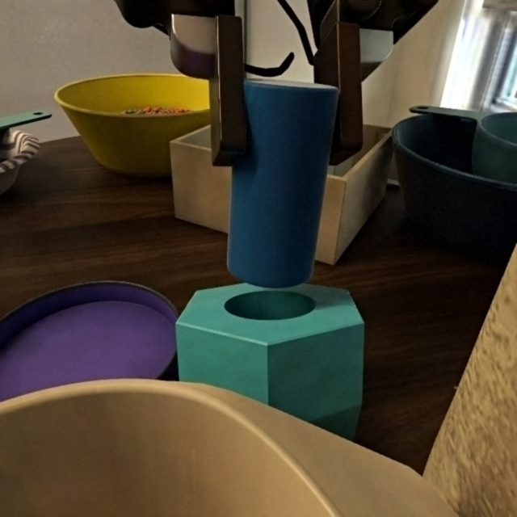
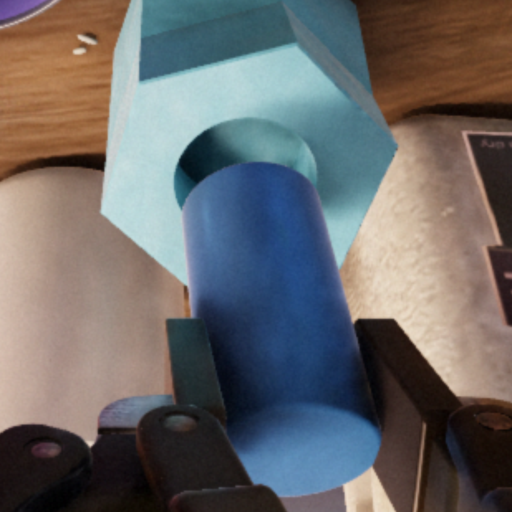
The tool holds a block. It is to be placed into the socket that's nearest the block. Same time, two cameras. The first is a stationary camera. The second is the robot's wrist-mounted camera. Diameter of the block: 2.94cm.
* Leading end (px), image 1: (269, 268)
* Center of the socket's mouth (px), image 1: (270, 303)
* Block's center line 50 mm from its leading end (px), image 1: (284, 117)
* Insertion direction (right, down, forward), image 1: [0.02, 0.98, 0.22]
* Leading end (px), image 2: (249, 211)
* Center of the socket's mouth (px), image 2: (244, 182)
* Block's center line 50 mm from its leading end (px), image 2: (285, 408)
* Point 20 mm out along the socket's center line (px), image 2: (252, 228)
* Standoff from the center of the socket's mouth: 13 mm
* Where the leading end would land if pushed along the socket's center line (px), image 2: (244, 182)
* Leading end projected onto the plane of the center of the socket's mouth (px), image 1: (270, 304)

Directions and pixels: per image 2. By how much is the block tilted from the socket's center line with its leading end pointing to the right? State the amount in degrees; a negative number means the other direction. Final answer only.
0

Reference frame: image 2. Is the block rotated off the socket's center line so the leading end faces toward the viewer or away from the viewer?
Toward

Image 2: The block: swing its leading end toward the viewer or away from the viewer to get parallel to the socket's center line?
Away

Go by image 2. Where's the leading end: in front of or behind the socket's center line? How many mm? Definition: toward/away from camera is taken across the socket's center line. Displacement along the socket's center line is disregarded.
0 mm
